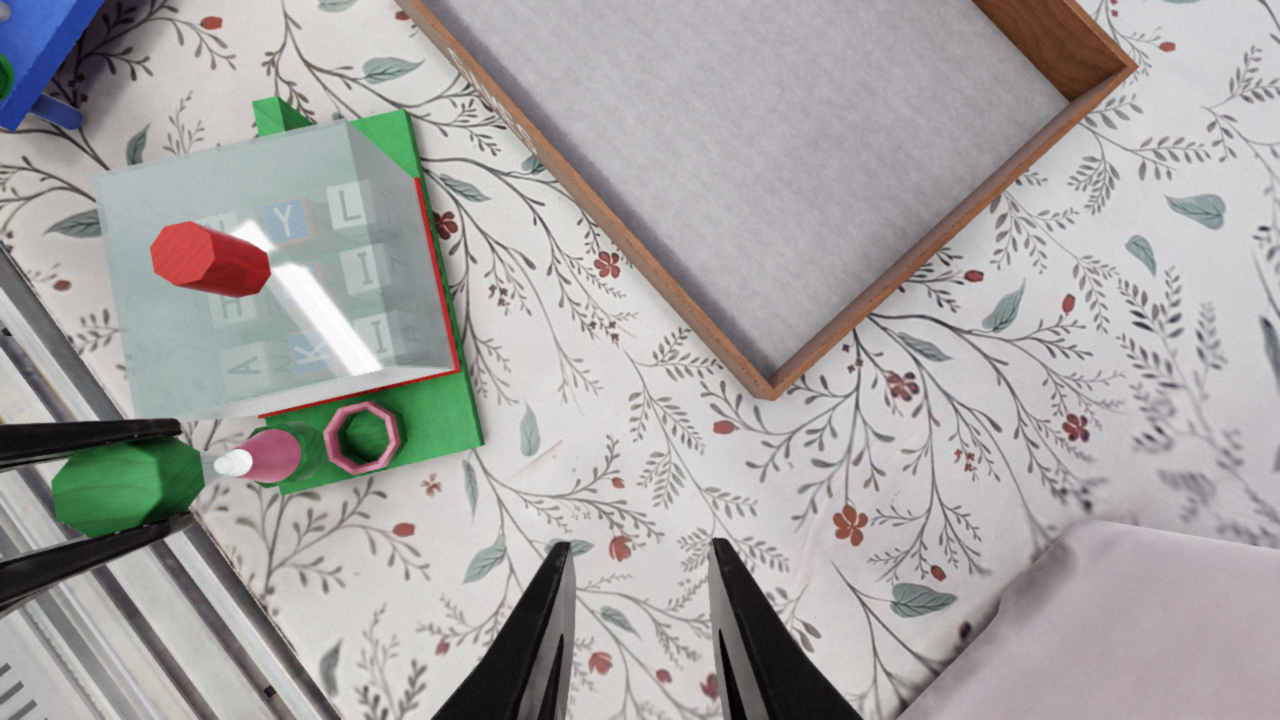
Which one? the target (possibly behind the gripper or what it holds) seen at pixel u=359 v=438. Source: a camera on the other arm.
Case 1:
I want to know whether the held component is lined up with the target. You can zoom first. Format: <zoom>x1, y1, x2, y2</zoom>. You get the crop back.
<zoom>0, 80, 640, 720</zoom>
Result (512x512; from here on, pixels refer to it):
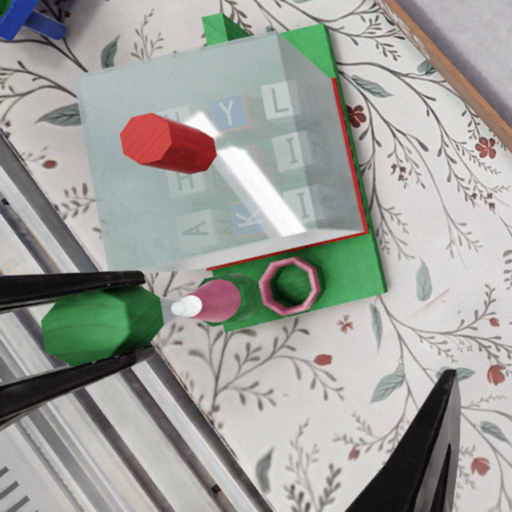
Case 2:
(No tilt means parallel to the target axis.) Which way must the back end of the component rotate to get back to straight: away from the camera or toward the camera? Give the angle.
Away from the camera, 8°
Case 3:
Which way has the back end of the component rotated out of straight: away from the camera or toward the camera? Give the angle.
Toward the camera, 8°
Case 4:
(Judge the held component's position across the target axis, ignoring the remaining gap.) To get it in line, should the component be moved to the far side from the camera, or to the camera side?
To the camera side, 2.3 mm.
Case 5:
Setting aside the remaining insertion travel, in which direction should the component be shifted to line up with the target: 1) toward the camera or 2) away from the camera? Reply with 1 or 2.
1
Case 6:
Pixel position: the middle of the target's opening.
(287, 286)
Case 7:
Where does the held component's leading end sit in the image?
(236, 296)
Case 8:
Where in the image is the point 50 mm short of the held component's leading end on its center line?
(132, 317)
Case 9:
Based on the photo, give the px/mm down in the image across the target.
1.7
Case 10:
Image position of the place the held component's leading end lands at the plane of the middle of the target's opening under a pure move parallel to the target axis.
(283, 286)
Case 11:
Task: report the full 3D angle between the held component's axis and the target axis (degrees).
8 deg
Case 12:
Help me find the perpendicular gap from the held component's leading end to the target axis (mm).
2.3 mm
